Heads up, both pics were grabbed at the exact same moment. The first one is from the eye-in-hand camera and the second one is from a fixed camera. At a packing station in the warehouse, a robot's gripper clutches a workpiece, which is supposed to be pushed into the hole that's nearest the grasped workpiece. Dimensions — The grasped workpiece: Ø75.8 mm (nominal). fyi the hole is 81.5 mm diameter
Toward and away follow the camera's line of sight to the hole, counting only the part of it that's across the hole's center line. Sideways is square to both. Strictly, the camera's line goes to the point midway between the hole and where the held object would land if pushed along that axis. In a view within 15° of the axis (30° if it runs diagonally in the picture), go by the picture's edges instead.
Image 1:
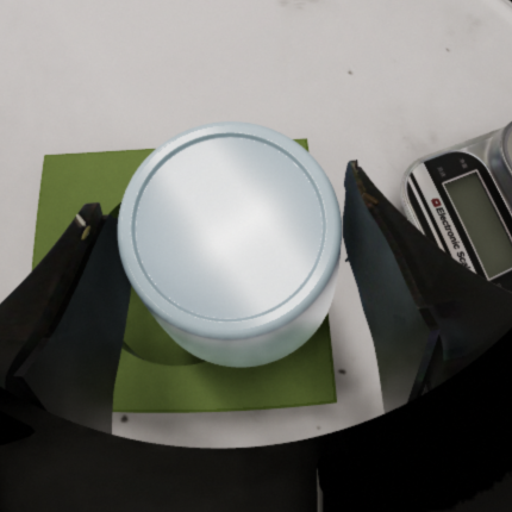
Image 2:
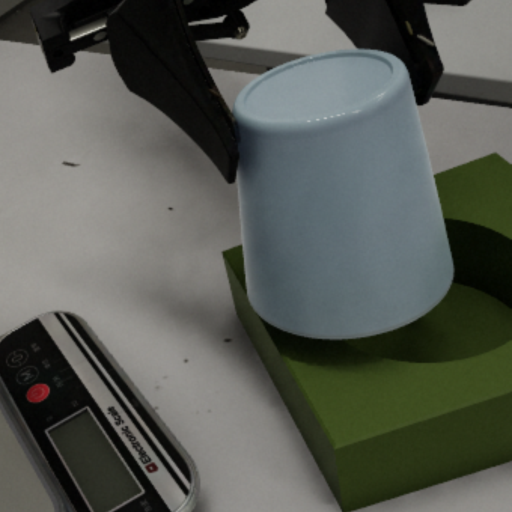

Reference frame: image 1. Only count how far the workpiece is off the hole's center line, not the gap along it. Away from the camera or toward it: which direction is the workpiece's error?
Toward the camera.
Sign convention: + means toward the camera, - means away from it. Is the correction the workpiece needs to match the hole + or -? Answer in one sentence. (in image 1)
The correction is -.
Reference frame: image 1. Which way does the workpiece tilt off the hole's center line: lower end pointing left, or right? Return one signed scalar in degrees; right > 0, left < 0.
2
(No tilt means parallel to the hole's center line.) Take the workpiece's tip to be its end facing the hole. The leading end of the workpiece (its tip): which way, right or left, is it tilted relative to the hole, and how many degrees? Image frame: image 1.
Right, 2°
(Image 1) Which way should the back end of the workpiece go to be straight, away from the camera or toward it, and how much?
Away from the camera, 7 degrees.
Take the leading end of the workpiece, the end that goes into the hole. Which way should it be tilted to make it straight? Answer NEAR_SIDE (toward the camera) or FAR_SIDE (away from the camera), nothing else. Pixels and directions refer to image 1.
NEAR_SIDE
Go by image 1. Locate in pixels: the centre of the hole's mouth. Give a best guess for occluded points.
[176, 269]
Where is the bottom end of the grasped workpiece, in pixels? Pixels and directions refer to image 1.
[240, 270]
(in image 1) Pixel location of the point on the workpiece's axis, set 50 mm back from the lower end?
[234, 247]
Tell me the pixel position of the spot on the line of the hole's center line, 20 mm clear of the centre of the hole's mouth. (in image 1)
[169, 255]
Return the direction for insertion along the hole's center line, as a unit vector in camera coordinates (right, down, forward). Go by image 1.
[0.04, 0.51, 0.86]
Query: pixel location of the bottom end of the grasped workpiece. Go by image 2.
[344, 276]
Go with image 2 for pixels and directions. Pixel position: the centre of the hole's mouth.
[419, 284]
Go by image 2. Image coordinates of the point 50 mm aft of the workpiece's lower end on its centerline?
[327, 165]
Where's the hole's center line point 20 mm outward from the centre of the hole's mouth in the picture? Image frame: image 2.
[419, 246]
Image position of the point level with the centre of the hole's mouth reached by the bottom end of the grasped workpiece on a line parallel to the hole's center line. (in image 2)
[346, 298]
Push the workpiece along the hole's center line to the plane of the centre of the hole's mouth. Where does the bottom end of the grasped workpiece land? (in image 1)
[241, 278]
